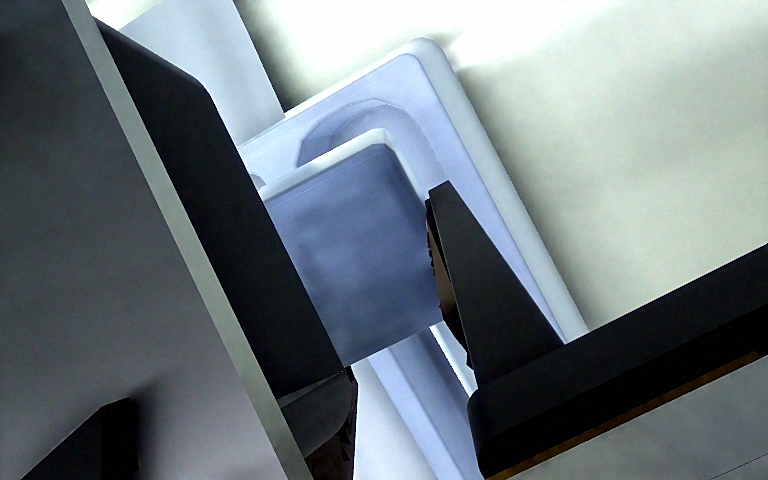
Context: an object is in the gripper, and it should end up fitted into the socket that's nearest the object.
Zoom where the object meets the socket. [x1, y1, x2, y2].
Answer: [150, 0, 610, 460]
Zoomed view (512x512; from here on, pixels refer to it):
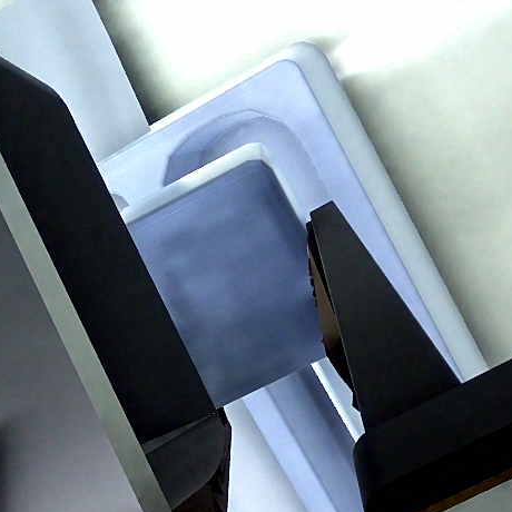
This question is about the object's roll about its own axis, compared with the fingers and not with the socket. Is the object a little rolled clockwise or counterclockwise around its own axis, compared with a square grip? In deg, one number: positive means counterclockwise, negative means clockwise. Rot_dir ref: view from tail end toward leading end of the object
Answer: -2
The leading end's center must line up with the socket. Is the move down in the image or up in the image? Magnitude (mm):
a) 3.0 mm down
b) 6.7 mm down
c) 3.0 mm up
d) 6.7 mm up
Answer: b
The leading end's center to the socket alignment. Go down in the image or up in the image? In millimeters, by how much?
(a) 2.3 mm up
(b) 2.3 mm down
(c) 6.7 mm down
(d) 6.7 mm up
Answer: c
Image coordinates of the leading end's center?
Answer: [233, 259]
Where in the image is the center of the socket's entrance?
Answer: [247, 204]
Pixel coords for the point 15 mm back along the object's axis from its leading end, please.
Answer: [230, 289]
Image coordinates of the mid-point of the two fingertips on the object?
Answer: [265, 329]
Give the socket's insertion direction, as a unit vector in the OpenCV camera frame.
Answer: [0.20, -0.29, 0.94]
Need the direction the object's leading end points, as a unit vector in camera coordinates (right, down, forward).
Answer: [-0.01, -0.30, 0.95]
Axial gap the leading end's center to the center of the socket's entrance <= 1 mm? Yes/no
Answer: No
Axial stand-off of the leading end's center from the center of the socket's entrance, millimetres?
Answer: 68.1 mm
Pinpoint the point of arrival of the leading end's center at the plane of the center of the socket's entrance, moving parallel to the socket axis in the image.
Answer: [298, 180]
